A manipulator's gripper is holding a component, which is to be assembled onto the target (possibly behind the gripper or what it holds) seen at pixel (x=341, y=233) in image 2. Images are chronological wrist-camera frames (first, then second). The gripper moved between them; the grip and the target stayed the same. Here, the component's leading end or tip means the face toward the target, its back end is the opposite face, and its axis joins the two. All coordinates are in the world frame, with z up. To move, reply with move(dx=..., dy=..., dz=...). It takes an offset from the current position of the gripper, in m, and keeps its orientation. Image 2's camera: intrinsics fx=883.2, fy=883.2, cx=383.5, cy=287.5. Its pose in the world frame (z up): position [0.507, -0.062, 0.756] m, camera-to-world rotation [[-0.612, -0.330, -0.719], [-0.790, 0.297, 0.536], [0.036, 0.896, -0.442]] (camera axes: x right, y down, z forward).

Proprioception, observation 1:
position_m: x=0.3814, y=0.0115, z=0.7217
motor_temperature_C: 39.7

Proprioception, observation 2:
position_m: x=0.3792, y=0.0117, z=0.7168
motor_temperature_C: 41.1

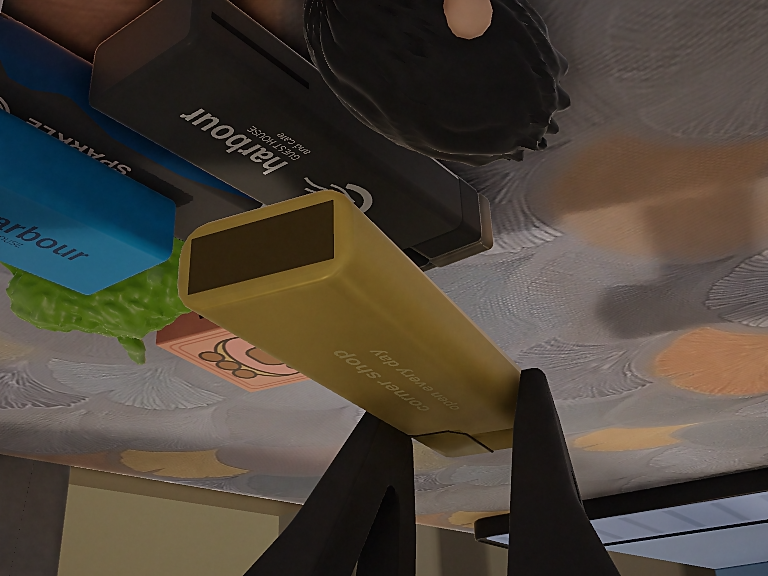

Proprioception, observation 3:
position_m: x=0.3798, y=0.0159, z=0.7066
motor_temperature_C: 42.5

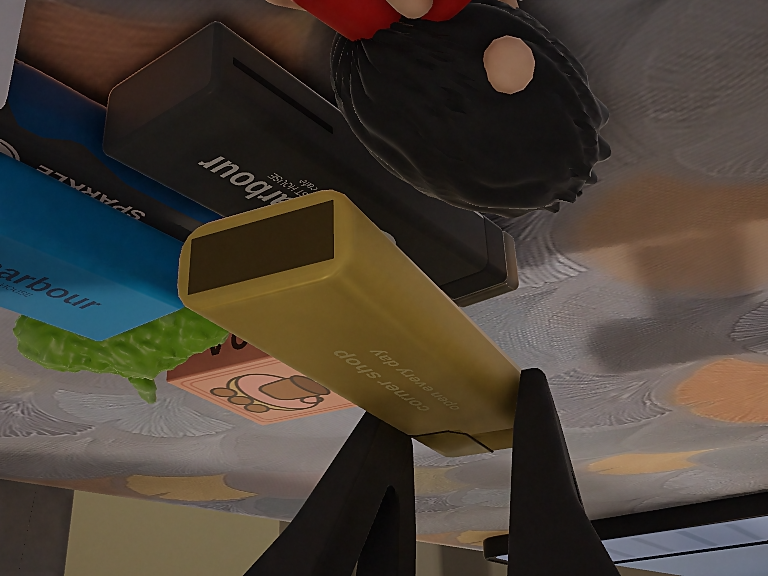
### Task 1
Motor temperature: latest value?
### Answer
42.5 C
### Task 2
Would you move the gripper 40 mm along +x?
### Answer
move(dx=0.0400, dy=0.0000, dz=0.0000)
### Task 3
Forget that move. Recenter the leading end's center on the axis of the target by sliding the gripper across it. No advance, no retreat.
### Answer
move(dx=0.0027, dy=0.0095, dz=0.0000)
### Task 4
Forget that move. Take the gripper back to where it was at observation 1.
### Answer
move(dx=0.0016, dy=-0.0044, dz=0.0151)
